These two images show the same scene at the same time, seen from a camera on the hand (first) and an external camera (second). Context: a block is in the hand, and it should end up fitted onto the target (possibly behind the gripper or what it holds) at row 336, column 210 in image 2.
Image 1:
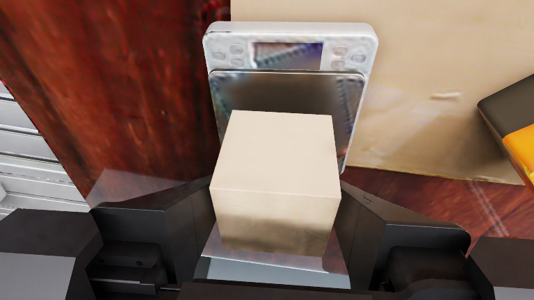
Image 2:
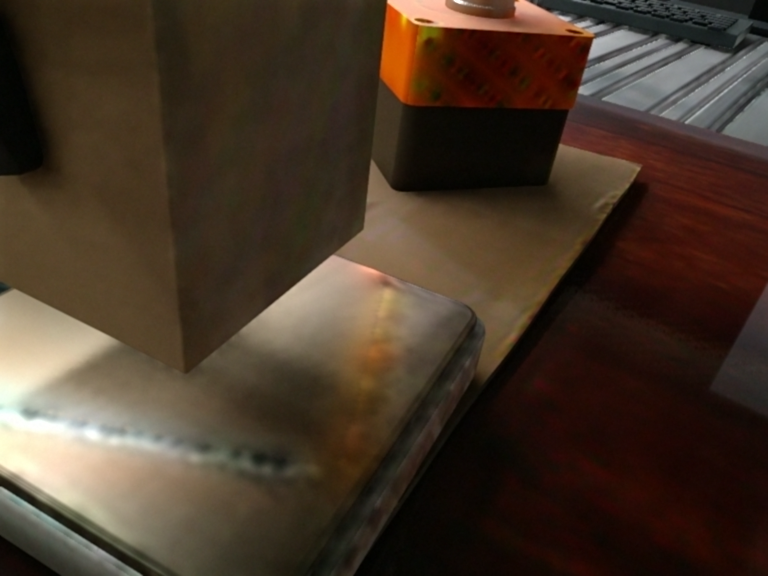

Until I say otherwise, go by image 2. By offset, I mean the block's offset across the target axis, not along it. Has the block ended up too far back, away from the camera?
Yes
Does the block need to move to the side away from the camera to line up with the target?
No
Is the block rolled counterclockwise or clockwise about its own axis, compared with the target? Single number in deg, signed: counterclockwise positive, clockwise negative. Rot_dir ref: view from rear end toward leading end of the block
-1
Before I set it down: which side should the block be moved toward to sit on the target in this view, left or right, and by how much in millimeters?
Right, 6.7 millimeters
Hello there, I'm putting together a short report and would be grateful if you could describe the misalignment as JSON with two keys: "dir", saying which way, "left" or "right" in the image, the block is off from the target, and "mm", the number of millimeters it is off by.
{"dir": "left", "mm": 6.7}
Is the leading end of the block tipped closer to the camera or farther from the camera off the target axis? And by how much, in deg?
1 degree farther
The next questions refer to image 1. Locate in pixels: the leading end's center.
(279, 147)
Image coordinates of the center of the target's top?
(283, 132)
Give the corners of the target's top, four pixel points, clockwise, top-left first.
(205, 70), (368, 73), (340, 178), (225, 173)
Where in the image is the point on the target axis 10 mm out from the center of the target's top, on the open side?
(283, 142)
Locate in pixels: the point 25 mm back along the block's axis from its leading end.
(277, 176)
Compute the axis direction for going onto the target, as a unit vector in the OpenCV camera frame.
[0.07, -0.70, 0.71]
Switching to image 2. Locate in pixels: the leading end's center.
(174, 241)
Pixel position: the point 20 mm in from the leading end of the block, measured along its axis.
(166, 153)
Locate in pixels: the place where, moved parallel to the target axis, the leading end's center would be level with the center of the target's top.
(180, 329)
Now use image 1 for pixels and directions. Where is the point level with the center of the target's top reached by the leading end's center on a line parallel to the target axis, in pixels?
(281, 125)
